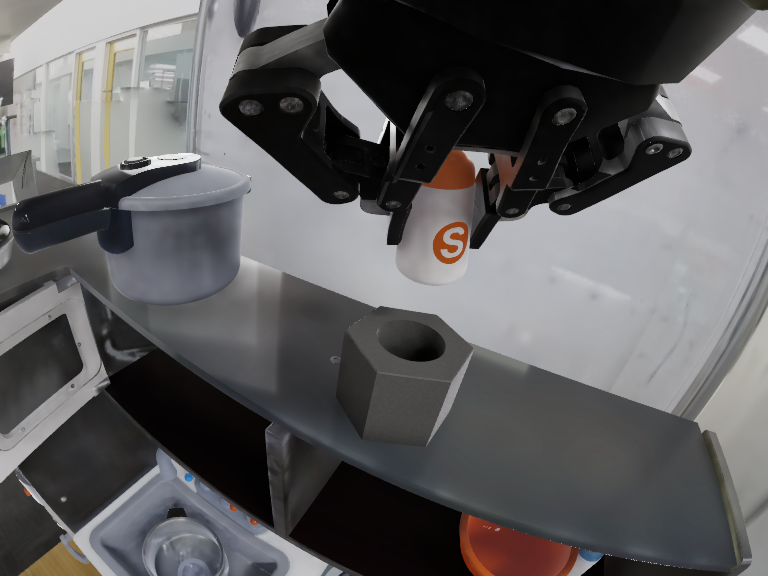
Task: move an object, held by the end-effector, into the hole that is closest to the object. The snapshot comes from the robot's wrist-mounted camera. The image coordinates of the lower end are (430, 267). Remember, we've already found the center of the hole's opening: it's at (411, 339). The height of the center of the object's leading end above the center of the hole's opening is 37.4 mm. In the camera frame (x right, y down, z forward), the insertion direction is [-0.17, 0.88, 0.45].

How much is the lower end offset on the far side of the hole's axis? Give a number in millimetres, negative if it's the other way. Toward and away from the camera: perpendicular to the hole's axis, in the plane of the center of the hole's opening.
8.5

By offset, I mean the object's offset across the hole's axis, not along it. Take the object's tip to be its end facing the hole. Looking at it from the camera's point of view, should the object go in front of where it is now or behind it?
front

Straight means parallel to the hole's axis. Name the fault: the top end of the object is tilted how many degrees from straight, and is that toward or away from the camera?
12 degrees toward the camera

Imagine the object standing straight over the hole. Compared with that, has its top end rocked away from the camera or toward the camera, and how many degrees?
Toward the camera, 12 degrees.

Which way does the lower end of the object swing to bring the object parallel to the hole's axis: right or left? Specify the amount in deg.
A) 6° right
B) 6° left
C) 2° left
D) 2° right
B
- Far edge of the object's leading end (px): (434, 250)
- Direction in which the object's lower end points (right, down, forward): [-0.03, 0.79, 0.61]
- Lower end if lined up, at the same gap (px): (428, 273)
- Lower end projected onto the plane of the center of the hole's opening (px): (414, 330)
